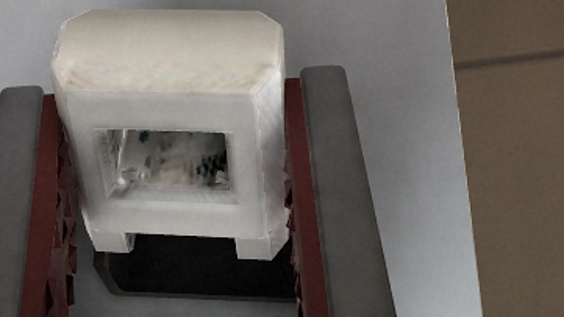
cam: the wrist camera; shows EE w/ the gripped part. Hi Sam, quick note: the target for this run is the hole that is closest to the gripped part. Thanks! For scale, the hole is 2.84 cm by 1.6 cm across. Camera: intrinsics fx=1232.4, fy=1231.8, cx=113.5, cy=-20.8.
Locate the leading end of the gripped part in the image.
(189, 228)

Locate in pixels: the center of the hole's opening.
(209, 249)

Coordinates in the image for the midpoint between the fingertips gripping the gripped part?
(176, 130)

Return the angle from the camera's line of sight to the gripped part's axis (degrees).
39

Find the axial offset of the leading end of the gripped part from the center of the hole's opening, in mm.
4

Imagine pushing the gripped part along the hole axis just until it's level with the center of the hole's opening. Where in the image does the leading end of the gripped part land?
(188, 250)

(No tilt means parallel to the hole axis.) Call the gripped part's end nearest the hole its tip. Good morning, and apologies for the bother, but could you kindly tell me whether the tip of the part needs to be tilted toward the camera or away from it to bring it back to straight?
Toward

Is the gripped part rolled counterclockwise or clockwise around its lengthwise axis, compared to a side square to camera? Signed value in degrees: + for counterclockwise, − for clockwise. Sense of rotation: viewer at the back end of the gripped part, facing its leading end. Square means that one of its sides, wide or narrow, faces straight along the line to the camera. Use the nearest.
-13

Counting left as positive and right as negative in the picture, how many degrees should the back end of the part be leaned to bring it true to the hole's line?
-6°

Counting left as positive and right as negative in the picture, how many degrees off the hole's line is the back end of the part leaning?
6°

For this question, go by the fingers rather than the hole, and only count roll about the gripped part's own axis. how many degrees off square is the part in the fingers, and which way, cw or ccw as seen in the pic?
7° cw

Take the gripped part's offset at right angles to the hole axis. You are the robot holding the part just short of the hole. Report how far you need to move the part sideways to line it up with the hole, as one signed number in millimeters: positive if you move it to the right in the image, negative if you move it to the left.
+3 mm

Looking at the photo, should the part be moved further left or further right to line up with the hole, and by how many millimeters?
Further right, 3 mm

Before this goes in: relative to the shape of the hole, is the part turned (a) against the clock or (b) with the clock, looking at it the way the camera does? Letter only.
b

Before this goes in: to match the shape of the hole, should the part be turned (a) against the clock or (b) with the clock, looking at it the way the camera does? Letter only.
a

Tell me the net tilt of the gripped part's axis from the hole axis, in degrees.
8

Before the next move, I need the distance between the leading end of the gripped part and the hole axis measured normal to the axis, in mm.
3
